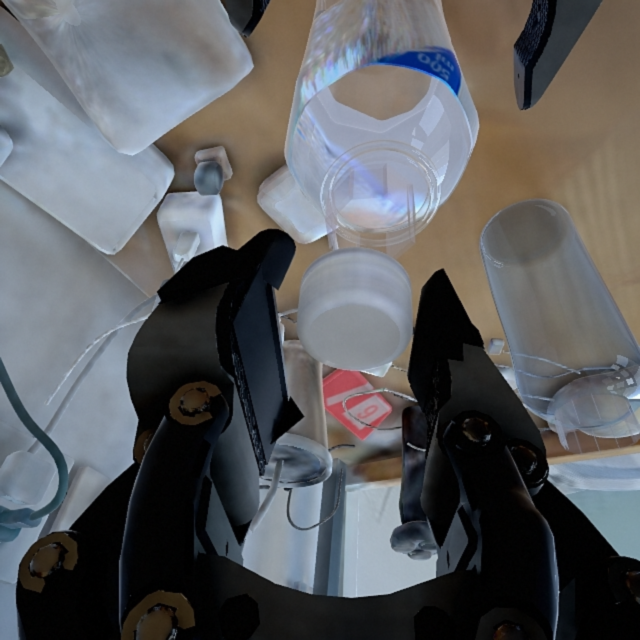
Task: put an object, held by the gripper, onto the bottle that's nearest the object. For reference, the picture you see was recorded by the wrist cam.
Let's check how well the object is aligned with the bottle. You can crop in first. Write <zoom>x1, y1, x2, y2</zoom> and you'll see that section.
<zoom>230, 160, 450, 380</zoom>
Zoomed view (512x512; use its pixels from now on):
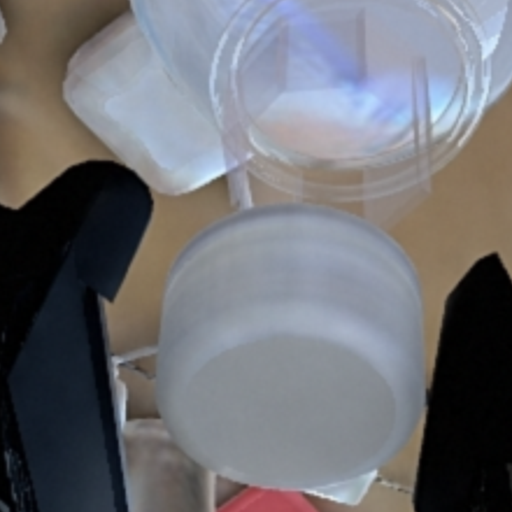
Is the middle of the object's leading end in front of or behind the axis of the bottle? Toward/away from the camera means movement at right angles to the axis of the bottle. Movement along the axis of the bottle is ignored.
behind
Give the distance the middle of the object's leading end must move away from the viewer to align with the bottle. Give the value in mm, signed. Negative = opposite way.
-14.4
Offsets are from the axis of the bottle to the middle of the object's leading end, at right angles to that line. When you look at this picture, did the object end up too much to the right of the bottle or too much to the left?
left
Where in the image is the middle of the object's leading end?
(291, 302)
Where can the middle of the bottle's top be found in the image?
(327, 167)
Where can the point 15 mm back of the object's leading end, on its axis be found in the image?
(288, 397)
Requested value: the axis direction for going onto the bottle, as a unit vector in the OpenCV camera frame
[0.07, -0.73, 0.68]
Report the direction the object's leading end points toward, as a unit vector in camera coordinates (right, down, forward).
[0.07, -0.72, 0.69]
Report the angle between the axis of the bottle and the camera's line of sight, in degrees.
36°
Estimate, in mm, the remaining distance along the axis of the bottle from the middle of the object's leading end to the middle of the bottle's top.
6.7 mm
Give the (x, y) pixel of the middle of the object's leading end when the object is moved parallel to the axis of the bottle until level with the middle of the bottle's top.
(293, 264)
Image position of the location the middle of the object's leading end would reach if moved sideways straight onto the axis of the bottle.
(327, 205)
